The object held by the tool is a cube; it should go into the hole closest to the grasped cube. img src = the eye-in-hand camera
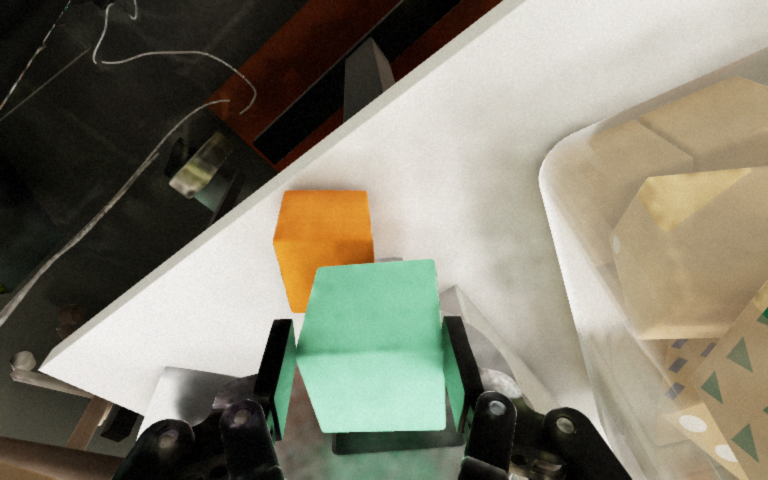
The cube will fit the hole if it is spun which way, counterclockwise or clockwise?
counterclockwise

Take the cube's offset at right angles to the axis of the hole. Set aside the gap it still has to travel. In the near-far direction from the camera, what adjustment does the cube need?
Move it nearer the camera.

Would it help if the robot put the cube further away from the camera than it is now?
No

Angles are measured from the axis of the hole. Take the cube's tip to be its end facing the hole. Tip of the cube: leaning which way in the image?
Right

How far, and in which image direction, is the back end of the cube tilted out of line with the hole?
4° to the left

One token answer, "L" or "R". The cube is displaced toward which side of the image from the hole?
L

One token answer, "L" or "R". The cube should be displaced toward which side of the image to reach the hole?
R

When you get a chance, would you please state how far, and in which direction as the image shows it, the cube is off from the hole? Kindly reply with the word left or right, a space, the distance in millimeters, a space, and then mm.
left 5 mm
